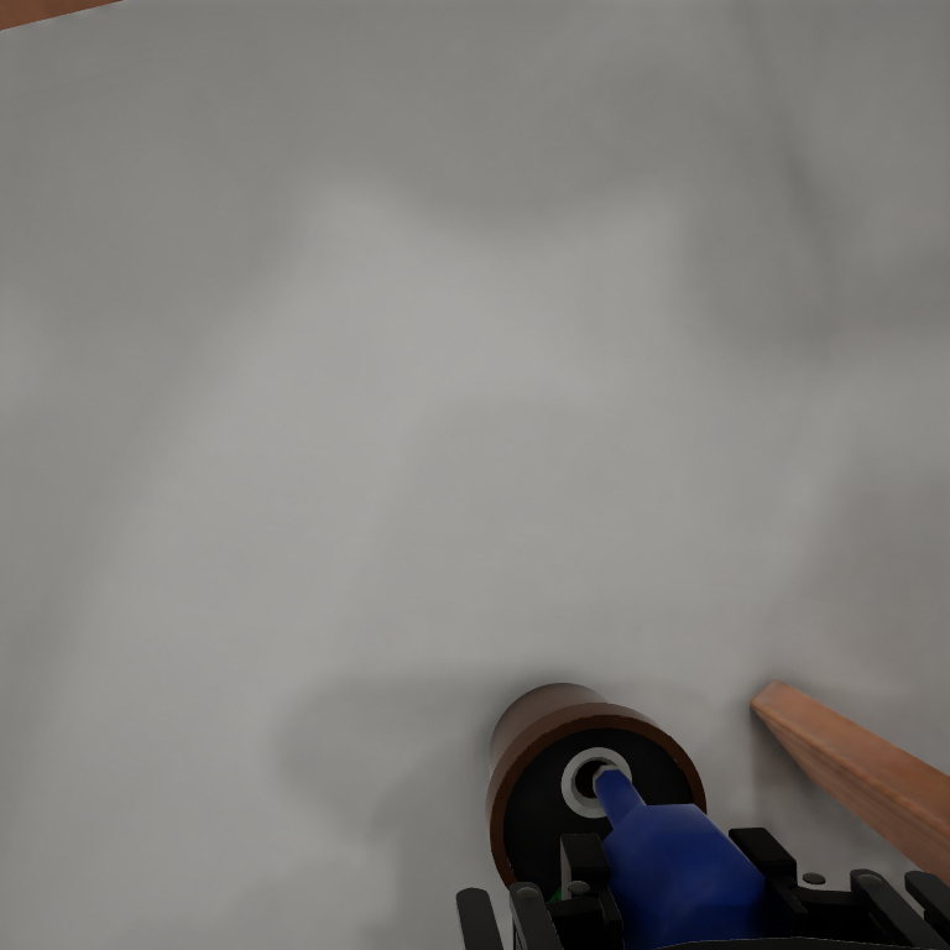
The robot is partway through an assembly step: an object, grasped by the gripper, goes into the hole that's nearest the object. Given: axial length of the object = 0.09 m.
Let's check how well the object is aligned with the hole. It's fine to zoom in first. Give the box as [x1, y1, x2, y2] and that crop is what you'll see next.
[530, 710, 680, 860]
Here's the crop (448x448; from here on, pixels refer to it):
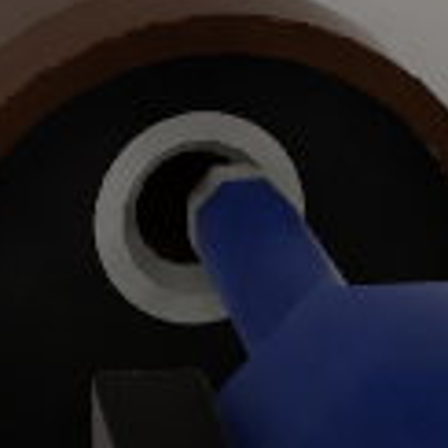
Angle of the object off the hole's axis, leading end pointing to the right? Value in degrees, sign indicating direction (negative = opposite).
5
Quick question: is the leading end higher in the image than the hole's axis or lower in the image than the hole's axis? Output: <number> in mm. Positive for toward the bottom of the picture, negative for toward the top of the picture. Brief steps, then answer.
Leading end at (232,207), hole at (199,217)
Gap along the axis ≈ 1.6 mm
Pushed straight in, it lands at (227,200)
Its miss has a component of 15.9 px toward the top of the picture
Scale that way ≈ 9.61 px/mm
Offset = 15.9 / 9.61 = 1.7 mm
=> -1.7
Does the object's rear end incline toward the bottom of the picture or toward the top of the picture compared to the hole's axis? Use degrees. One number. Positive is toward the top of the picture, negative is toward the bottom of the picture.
6
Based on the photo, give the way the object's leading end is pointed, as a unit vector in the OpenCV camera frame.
[-0.04, 0.04, 1.00]
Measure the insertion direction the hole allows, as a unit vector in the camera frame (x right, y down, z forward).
[-0.13, -0.06, 0.99]
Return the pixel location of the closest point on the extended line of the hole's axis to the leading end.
(204,224)
